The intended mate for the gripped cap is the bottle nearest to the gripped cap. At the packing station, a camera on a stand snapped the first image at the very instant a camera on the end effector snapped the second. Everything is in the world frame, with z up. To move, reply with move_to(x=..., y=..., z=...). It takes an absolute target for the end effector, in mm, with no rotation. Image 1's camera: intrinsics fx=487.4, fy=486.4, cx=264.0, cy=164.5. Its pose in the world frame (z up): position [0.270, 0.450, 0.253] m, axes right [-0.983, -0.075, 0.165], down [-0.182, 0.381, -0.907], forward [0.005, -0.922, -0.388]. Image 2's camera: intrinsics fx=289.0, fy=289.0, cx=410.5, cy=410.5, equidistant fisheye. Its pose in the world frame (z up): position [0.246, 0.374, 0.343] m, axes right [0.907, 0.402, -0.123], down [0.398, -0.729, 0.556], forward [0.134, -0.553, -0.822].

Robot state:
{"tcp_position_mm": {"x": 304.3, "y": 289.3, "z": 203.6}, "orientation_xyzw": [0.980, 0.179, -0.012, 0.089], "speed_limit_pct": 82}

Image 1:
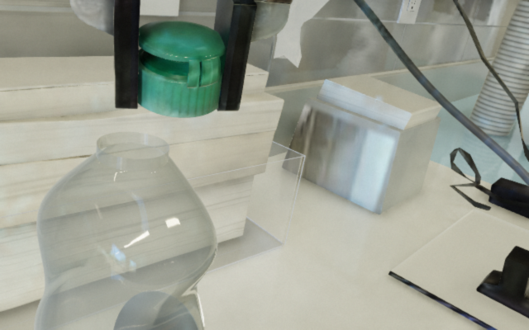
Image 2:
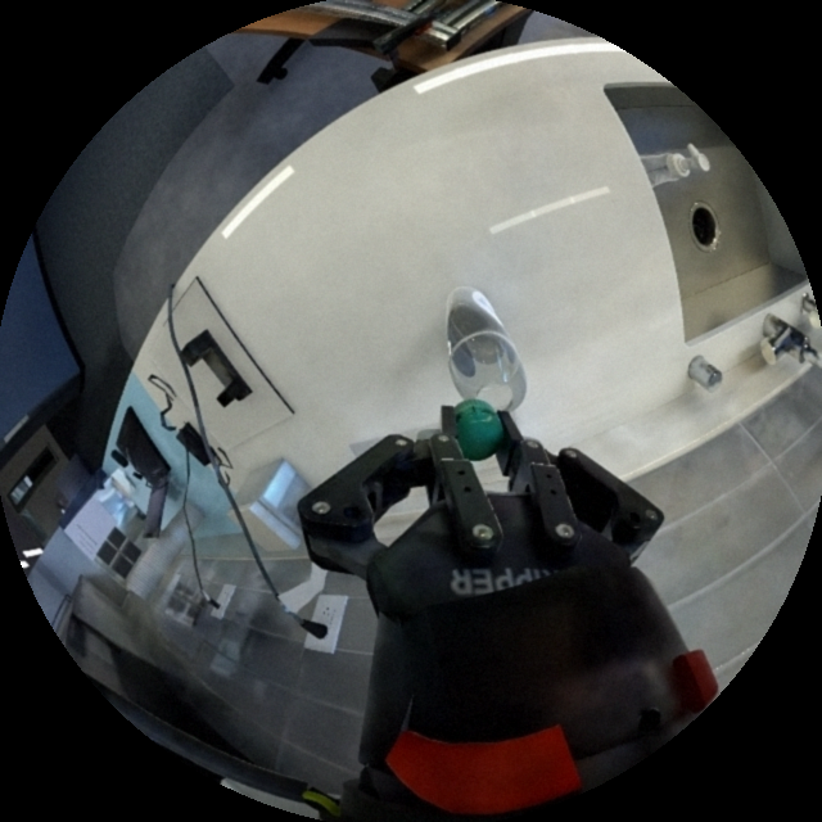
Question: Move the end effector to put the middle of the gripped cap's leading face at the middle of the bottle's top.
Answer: move_to(x=314.5, y=301.1, z=183.4)
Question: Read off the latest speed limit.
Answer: 82%
